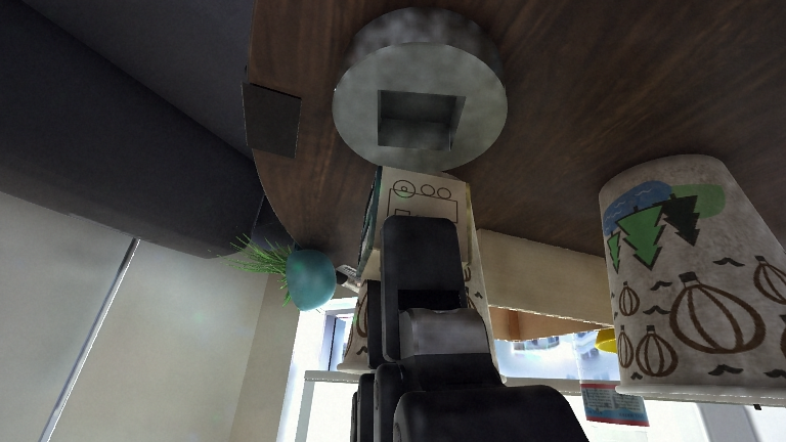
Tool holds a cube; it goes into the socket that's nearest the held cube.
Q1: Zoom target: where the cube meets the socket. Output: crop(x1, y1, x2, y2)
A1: crop(300, 20, 550, 270)
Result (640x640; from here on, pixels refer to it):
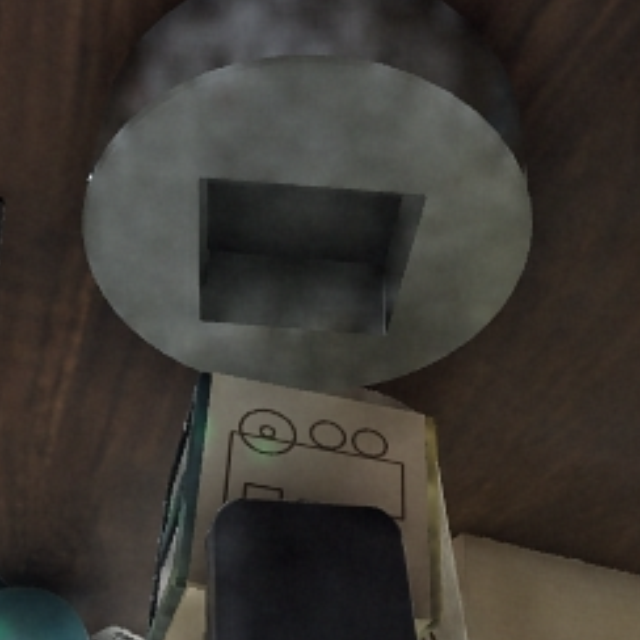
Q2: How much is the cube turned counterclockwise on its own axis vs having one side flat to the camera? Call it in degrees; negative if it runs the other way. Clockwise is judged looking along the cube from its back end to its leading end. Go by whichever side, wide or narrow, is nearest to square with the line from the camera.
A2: -14
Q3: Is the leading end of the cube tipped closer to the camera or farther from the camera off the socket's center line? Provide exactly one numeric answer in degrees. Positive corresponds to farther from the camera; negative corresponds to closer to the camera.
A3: 1
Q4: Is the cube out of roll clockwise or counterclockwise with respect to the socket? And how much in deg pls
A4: 10 degrees clockwise
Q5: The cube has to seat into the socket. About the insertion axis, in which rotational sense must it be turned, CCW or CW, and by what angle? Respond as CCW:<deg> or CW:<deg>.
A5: CCW:10
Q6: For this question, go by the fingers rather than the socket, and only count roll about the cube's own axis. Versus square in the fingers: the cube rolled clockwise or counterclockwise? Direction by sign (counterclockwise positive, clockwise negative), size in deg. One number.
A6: 0
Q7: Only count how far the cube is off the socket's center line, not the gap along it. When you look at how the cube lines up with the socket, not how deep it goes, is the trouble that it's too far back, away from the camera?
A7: No
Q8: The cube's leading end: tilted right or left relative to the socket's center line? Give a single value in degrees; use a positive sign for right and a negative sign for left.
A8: 1
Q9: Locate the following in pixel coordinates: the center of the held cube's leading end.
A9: [290, 449]
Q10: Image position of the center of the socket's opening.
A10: [301, 264]
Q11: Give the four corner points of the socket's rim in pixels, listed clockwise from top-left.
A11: [198, 177], [427, 195], [385, 335], [199, 321]
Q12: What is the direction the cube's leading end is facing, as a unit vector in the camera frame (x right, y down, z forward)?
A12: [0.08, -0.88, 0.47]
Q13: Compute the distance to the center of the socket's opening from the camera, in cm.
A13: 14.6 cm
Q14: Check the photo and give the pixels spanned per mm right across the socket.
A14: 6.0
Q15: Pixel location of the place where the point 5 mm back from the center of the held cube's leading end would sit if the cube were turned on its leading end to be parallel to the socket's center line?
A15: [289, 480]
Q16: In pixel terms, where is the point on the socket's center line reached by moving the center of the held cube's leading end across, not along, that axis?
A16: [292, 462]
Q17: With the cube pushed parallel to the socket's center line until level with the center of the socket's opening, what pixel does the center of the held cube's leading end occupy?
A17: [300, 249]
